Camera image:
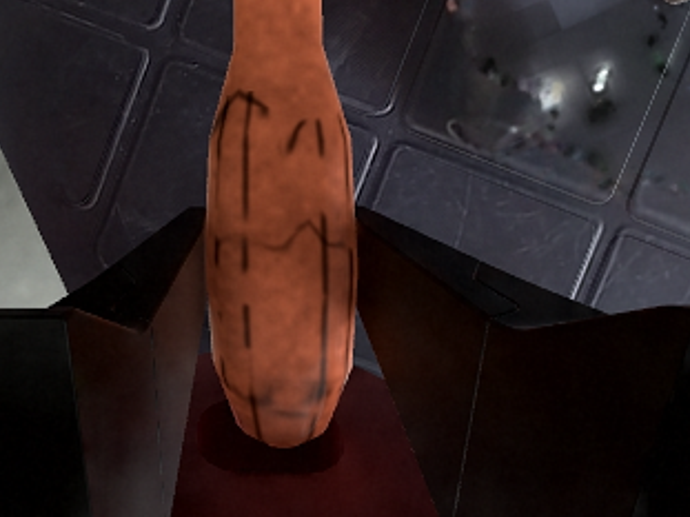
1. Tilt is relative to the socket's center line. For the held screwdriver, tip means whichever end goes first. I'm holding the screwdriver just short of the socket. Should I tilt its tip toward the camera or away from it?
Toward the camera.
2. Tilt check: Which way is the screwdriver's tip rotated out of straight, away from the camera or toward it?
The tip is rotated 4° away from the camera.
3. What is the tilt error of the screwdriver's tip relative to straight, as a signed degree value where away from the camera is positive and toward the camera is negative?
+4°
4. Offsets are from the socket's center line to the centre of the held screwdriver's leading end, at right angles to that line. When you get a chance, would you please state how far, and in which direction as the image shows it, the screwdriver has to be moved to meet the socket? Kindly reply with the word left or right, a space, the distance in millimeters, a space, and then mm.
left 2.8 mm
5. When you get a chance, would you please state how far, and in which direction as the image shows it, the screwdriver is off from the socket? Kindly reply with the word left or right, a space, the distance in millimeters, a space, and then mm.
right 2.8 mm
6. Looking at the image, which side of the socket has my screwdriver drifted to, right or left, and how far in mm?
Right, 2.8 mm
